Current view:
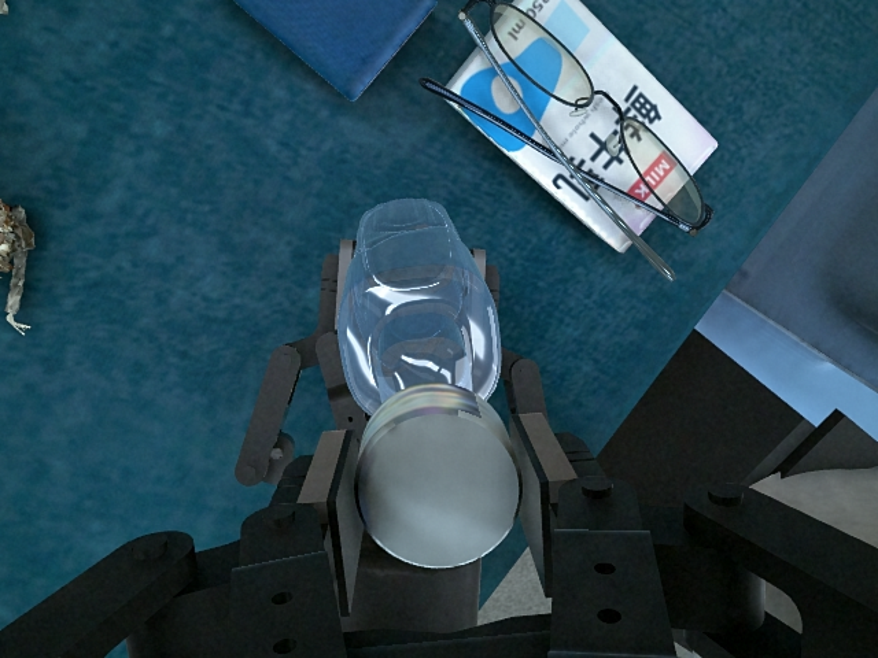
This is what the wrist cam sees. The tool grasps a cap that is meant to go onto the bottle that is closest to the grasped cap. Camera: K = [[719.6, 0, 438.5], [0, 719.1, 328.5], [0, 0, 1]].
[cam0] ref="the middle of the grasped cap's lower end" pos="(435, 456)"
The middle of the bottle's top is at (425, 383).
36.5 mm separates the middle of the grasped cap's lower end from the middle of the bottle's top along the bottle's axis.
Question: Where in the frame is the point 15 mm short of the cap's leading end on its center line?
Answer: (438, 485)
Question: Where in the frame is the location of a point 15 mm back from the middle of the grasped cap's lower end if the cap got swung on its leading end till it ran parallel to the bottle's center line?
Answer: (440, 493)
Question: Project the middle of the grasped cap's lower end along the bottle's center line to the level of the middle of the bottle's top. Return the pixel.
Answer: (427, 389)
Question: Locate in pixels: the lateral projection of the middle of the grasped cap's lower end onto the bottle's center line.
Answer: (433, 449)
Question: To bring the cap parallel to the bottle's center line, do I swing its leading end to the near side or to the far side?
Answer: near side
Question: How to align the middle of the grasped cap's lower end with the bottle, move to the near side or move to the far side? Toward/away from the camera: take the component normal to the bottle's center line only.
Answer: near side
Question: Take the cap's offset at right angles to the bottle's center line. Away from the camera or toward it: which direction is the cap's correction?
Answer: Toward the camera.
